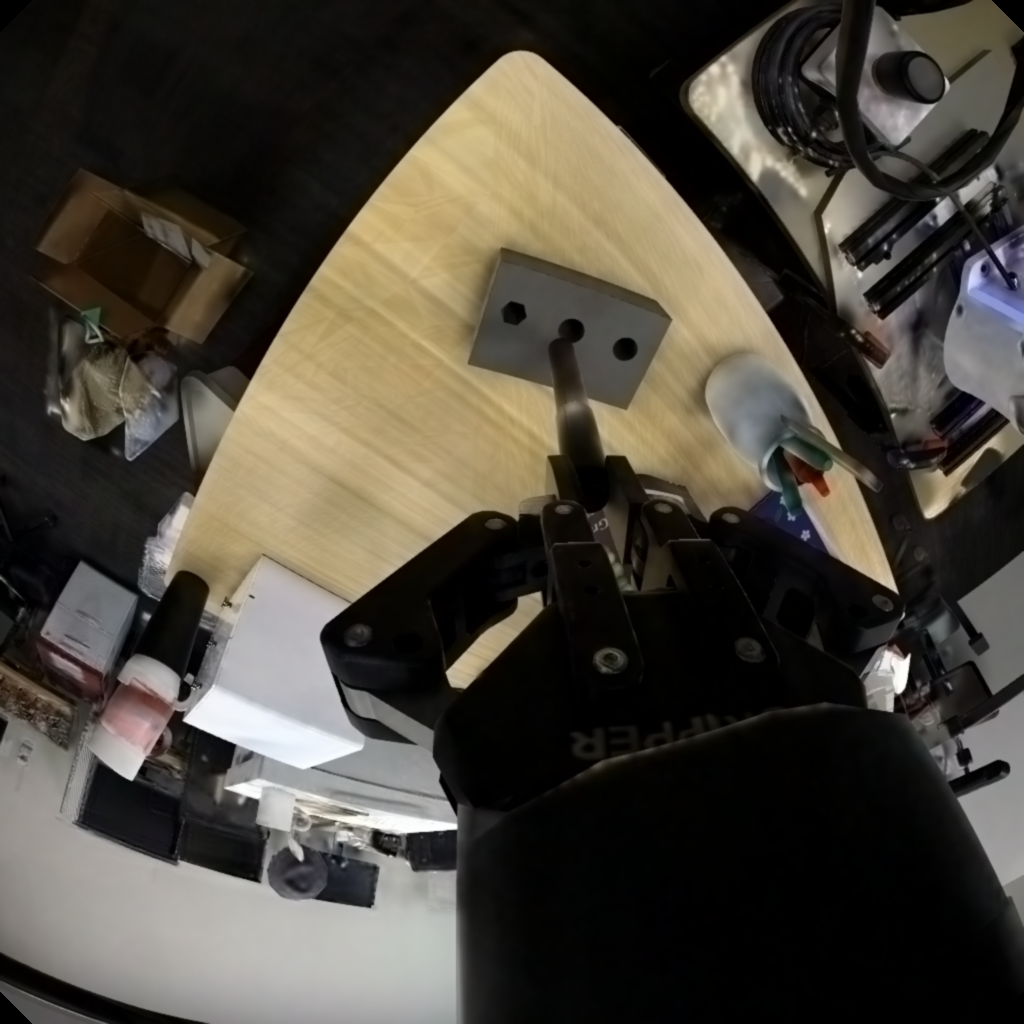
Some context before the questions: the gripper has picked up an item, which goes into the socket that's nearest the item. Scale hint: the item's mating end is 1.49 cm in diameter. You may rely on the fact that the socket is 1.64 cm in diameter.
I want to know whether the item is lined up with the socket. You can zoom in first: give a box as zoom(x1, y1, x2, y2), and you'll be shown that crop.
zoom(500, 280, 600, 380)
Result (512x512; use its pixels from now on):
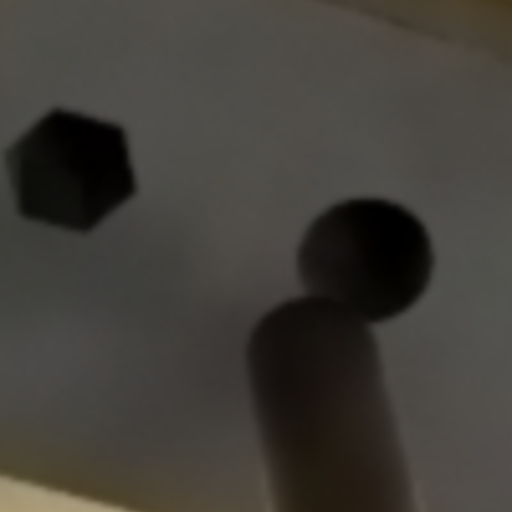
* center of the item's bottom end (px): (312, 356)
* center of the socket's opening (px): (365, 261)
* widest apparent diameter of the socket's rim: 138 px
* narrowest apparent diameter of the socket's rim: 125 px
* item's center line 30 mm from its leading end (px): (334, 464)
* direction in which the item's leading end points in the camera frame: [0.01, -0.65, 0.76]
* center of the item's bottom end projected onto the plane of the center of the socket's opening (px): (293, 280)
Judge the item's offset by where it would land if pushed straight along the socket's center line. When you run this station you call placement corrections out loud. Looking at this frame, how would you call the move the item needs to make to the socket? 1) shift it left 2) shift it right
2
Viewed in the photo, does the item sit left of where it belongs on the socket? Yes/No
Yes
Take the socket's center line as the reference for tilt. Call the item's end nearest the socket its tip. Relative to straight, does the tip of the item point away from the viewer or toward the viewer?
away
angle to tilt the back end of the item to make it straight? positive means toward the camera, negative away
-2°
